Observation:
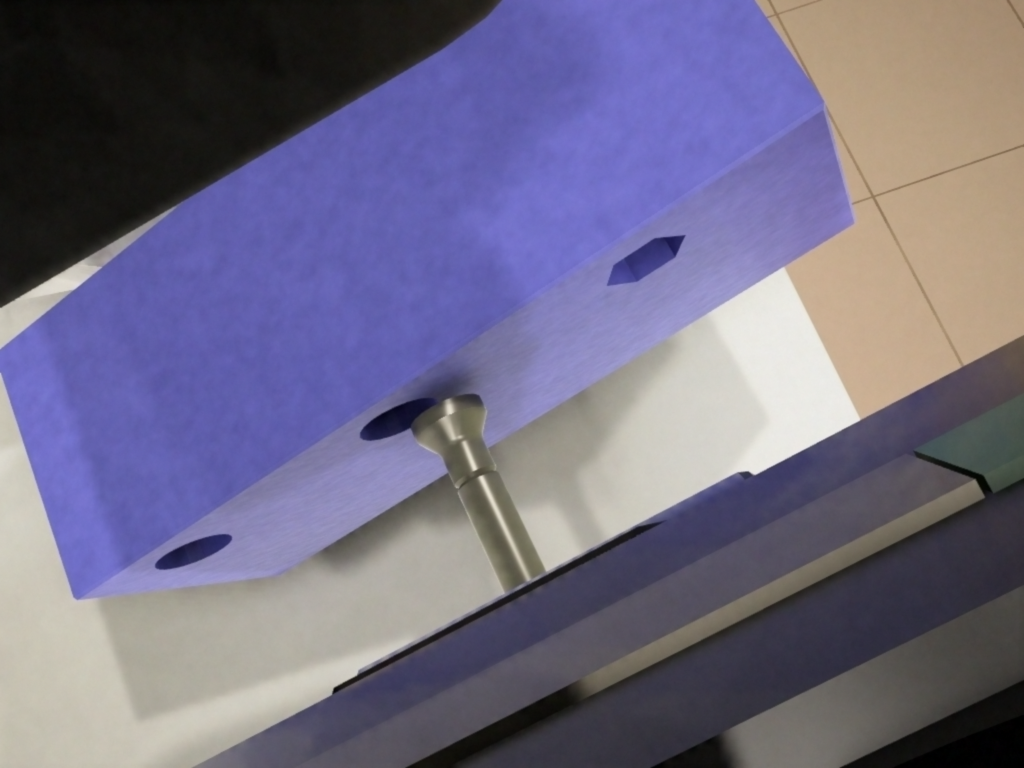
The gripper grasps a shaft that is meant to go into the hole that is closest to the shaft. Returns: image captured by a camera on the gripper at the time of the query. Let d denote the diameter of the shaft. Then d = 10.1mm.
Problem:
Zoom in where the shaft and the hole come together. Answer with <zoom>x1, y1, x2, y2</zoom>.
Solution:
<zoom>270, 260, 640, 630</zoom>
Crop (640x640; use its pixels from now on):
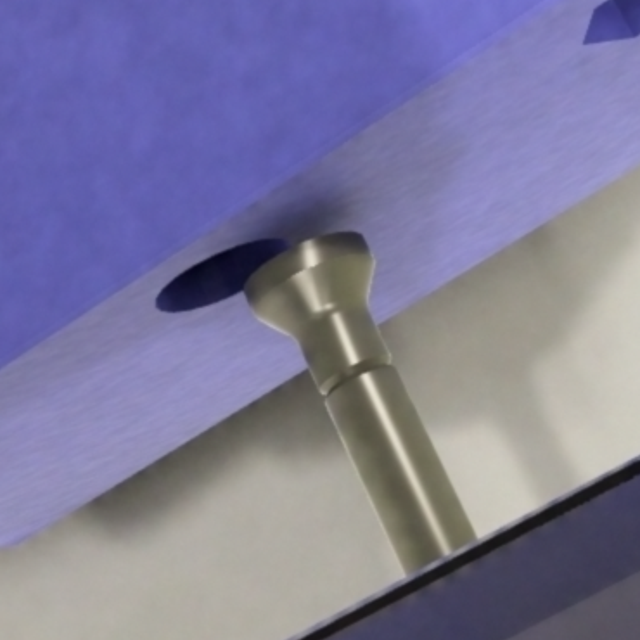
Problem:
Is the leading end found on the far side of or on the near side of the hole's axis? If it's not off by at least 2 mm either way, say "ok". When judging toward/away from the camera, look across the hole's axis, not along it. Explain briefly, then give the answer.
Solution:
Leading end at x=301, y=260, hole at x=223, y=276
Gap along the axis ≈ 1.7 mm
Pushed straight in, it lands at x=292, y=240
Its miss has a component of 3.1 px to the near side
Scale that way ≈ 3.98 px/mm
Offset = 3.1 / 3.98 = 0.8 mm
Answer: ok
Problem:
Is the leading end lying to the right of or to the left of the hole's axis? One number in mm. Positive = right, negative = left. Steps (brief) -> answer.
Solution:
Leading end at x=301, y=260, hole at x=223, y=276
Gap along the axis ≈ 1.7 mm
Pushed straight in, it lands at x=292, y=240
Its miss has a component of 77.3 px right
Scale that way ≈ 13.0 px/mm
Offset = 77.3 / 13.0 = 5.9 mm
Answer: +5.9
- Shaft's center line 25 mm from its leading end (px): x=441, y=557
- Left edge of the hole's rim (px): x=155, y=308
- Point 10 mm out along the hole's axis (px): x=276, y=390
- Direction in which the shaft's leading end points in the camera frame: [-0.43, -0.85, 0.32]
